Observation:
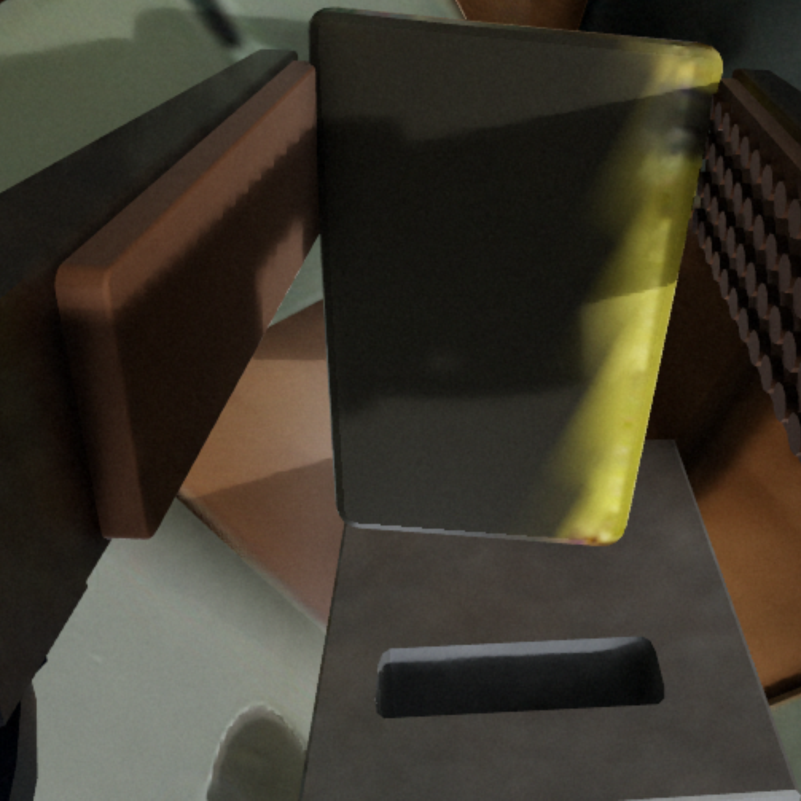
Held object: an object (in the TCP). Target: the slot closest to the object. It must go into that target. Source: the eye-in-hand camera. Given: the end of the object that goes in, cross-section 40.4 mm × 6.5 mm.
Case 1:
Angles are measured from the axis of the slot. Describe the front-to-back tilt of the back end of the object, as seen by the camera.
Leaning away from the camera

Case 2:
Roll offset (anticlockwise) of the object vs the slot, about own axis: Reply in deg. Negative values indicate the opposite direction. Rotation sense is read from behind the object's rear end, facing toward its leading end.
-4

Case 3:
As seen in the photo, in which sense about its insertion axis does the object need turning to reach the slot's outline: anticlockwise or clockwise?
anticlockwise

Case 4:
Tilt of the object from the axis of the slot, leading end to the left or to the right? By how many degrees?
Left, 4°

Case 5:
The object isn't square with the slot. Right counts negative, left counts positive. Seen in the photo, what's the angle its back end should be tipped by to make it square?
4°

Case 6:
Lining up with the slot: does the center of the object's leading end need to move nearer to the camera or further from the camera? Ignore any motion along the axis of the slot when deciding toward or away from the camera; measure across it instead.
Further

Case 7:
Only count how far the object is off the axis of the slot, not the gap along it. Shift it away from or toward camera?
Away

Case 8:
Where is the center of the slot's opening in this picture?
[519, 675]

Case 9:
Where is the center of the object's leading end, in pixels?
[481, 528]

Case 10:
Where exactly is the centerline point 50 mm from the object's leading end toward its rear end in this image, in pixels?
[508, 162]

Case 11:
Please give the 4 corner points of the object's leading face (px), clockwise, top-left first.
[348, 504], [615, 522], [621, 553], [338, 534]

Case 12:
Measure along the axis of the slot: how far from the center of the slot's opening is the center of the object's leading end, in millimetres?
39 mm

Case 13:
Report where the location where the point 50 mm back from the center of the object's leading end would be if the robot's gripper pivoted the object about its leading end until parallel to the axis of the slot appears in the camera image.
[478, 183]

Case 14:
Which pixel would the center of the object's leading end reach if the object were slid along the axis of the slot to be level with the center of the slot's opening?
[482, 723]
